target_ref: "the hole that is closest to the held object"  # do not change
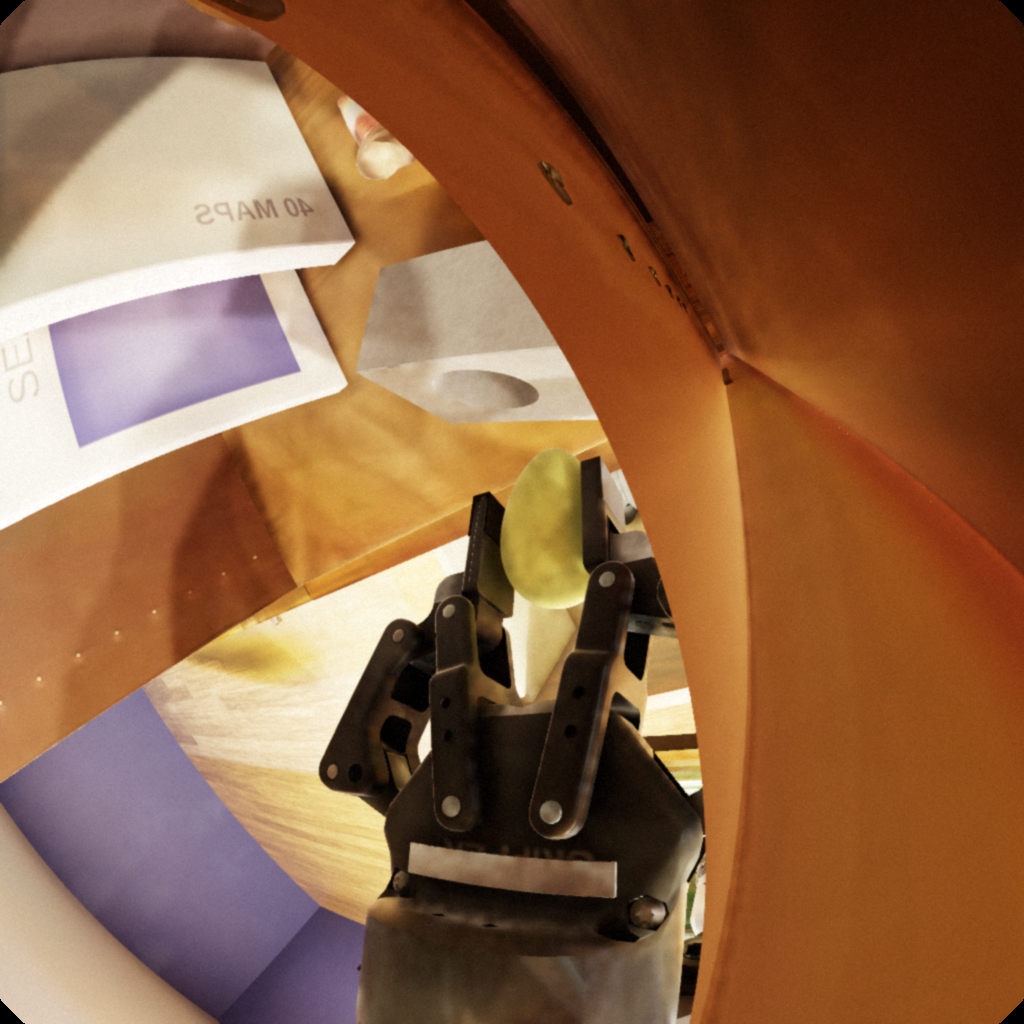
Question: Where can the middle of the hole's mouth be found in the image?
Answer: (485, 391)
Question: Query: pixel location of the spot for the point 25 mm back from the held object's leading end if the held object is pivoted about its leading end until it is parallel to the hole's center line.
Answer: (546, 521)
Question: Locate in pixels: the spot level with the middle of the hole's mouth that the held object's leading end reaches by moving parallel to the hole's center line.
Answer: (559, 397)
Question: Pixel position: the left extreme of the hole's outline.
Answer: (432, 386)
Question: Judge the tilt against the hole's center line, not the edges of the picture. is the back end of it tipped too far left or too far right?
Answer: right
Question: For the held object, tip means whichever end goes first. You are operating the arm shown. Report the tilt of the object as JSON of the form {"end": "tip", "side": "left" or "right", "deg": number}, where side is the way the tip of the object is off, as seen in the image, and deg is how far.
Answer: {"end": "tip", "side": "left", "deg": 7}
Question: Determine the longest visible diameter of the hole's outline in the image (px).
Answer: 108
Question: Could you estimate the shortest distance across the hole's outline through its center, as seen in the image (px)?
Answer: 37
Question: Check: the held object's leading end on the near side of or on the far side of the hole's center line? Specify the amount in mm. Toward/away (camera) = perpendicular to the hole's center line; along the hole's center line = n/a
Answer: 2.6 mm to the near side
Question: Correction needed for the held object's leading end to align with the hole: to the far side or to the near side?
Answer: far side
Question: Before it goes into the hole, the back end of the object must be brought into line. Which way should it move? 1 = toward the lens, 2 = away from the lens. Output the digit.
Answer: 2
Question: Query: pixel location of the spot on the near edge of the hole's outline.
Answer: (483, 370)
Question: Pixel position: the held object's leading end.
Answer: (554, 449)
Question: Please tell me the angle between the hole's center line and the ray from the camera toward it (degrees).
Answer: 70
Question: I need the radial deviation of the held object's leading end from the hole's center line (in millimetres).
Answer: 26.3
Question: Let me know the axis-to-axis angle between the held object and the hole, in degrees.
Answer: 8
